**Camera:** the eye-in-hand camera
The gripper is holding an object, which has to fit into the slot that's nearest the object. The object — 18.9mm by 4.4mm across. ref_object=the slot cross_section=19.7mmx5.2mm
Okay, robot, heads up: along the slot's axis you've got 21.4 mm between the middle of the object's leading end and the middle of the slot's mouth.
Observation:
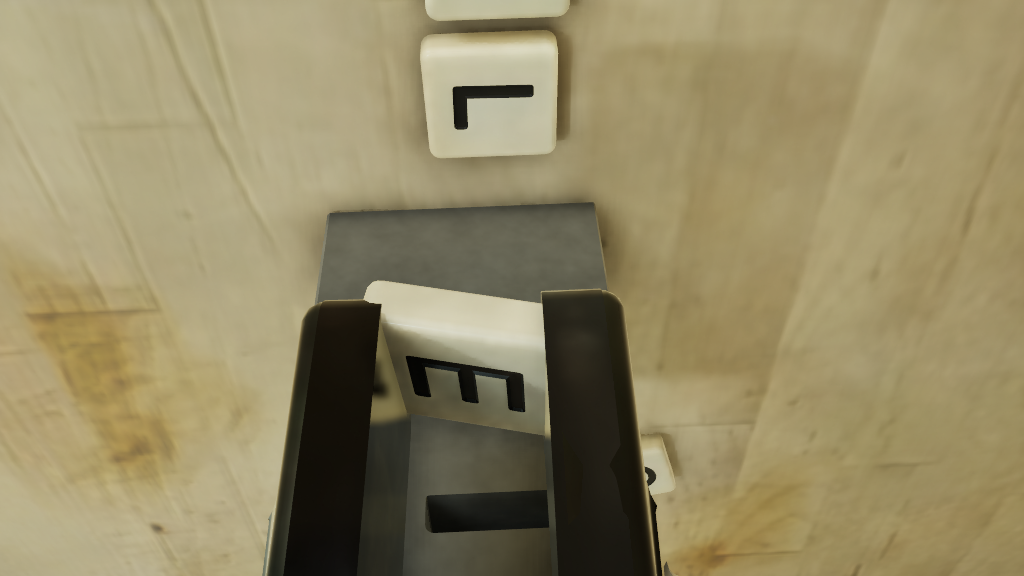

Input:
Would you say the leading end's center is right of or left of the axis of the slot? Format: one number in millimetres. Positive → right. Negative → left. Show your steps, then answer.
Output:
Leading end at (475, 407), slot at (505, 510)
Gap along the axis ≈ 21.4 mm
Pushed straight in, it lands at (483, 511)
Its miss has a component of 22.6 px left
Scale that way ≈ 8.16 px/mm
Offset = 22.6 / 8.16 = 2.8 mm
Answer: -2.8

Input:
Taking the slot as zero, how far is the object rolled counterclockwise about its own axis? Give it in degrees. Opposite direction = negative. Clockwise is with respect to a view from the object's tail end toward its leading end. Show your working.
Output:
Across its leading end, its midline runs from (388, 394) to (563, 422)
Matched to the slot, that would run from (385, 412) to (564, 403)
So it's rolled about 13° clockwise
Answer: -13

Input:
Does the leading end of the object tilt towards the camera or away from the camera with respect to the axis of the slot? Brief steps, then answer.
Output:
If it were straight, the object would be seen about 36° from end-on
It's seen about 27° from end-on
Its tail end leans 36 - 27 = 9° towards the camera, so its leading end points away from the camera
Answer: away

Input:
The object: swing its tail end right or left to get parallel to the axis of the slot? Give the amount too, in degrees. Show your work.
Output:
Leading end at (475, 407)
10 mm back along its center line: (468, 361)
If it were straight, that would be at (470, 347)
The difference has a component of 2.4 px left
At about 10.34 px/mm, that's 2.4 / 10.34 = 0.2 mm
Its tail end leans asin(0.2 / 10) = 1° that way, so its leading end points right
Answer: right, 1°

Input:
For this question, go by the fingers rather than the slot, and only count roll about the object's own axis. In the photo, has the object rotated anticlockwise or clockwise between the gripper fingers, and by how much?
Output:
It has rotated 12° clockwise between the fingers.

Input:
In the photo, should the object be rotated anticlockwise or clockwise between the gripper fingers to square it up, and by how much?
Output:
It should be rotated 12° anticlockwise between the fingers.
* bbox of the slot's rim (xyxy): [424, 488, 587, 533]
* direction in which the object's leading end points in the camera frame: [0.03, 0.56, 0.83]
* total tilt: 9°
